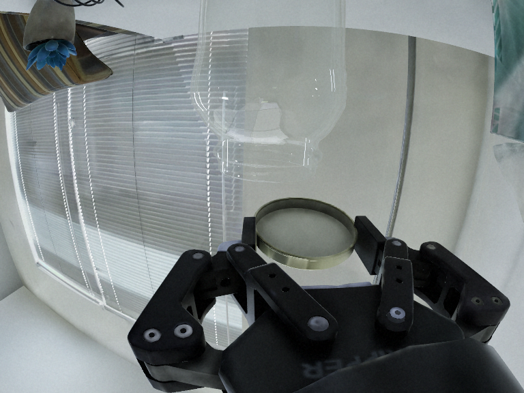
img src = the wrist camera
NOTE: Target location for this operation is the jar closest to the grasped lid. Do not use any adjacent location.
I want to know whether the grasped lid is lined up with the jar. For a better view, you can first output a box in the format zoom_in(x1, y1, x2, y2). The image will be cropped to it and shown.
zoom_in(180, 20, 460, 300)
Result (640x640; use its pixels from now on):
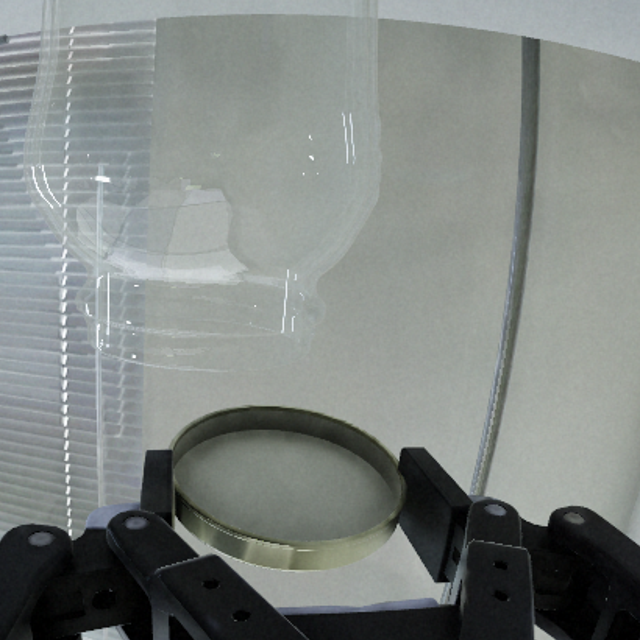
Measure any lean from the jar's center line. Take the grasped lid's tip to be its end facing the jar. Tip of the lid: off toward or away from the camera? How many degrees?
Toward, 9°
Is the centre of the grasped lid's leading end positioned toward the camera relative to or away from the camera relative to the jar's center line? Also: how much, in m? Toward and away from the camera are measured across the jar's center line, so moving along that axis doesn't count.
toward, 0.0017 m
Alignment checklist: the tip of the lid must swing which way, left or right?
left
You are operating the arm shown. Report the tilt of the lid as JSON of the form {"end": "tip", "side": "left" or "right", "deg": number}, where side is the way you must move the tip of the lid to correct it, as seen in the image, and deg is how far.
{"end": "tip", "side": "left", "deg": 2}
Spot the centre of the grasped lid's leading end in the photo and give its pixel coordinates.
(288, 462)
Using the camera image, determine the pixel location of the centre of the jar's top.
(199, 341)
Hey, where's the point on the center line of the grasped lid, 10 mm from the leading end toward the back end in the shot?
(283, 492)
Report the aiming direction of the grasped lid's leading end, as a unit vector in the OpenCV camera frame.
[0.05, -0.88, -0.48]
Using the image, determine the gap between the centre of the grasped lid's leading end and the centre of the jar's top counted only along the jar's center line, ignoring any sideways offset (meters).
0.0315 m
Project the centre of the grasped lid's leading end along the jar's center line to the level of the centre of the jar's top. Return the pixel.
(300, 350)
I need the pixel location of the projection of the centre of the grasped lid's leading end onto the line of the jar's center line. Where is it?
(193, 452)
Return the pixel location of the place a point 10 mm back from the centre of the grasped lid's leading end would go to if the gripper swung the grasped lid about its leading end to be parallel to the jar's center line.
(284, 495)
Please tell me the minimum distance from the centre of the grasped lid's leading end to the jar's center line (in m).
0.0262 m
